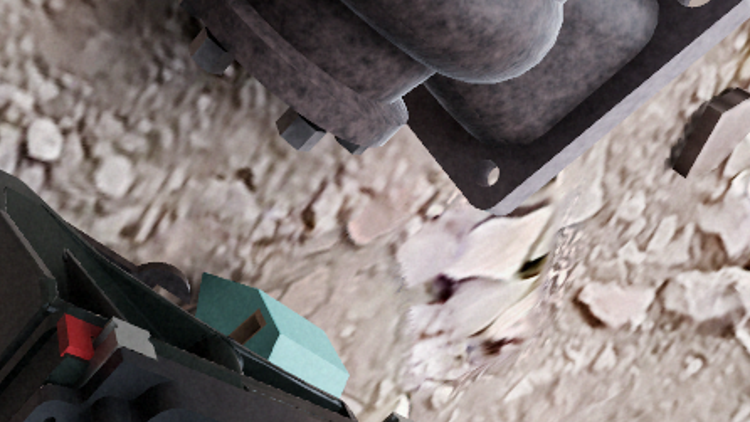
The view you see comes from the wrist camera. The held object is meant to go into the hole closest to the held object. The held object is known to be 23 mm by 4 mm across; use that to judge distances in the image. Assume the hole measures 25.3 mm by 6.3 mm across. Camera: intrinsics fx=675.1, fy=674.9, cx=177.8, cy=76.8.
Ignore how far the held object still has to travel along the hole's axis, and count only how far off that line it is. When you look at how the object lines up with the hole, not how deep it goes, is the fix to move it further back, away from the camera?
Yes

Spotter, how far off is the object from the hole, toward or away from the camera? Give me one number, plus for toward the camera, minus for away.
+5.8 mm

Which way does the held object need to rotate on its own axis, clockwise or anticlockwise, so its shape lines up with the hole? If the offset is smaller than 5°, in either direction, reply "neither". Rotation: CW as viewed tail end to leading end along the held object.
neither

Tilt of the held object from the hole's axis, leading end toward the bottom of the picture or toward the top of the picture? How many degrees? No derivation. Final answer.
down, 2°

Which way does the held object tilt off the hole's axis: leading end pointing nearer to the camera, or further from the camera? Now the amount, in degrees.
nearer, 15°

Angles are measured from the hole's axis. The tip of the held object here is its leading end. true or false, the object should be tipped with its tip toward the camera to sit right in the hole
false

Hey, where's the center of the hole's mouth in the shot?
(232, 343)

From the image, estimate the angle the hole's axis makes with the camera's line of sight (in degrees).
44°

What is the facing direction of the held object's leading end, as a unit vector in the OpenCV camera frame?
[0.77, 0.57, 0.27]

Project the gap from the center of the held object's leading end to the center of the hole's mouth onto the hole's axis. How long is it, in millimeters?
34.4 mm

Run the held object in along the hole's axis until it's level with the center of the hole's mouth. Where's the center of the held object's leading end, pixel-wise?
(244, 347)
